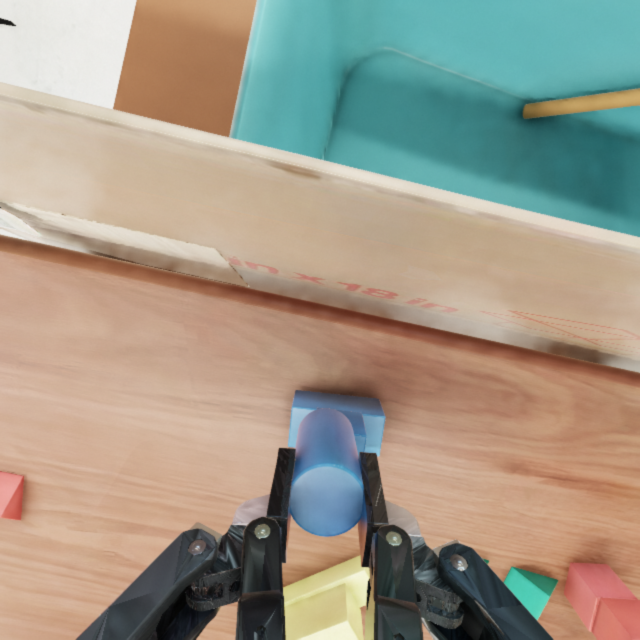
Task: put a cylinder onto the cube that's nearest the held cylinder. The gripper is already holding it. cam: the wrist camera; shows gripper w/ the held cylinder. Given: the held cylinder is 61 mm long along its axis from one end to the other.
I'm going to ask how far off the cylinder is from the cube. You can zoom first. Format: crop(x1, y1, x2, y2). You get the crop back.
crop(220, 350, 490, 620)
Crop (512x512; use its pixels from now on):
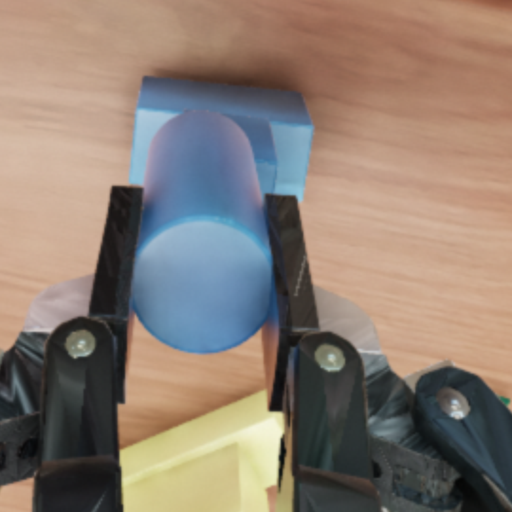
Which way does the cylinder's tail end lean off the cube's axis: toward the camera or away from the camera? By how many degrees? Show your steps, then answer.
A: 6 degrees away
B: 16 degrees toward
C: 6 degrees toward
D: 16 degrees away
If it were straight, the cylinder would be seen about 29° from end-on
It's seen about 23° from end-on
Its tail end leans 29 - 23 = 6° toward the camera, so its leading end points away from the camera
So: C
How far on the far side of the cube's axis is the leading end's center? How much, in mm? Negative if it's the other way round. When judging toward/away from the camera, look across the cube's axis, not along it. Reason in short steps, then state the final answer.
Leading end at (200, 159), cube at (223, 202)
Gap along the axis ≈ 5.4 mm
Pushed straight on, it lands at (200, 150)
Its miss has a component of 53.1 px toward the camera
Scale that way ≈ 3.11 px/mm
Offset = 53.1 / 3.11 = 17.1 mm
So: -17.1
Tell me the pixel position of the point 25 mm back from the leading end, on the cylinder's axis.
(201, 201)
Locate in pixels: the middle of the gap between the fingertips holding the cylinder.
(201, 221)
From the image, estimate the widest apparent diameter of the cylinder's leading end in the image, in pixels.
105
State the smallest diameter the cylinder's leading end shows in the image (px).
100
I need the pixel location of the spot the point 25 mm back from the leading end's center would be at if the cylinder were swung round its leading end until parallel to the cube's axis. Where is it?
(200, 210)
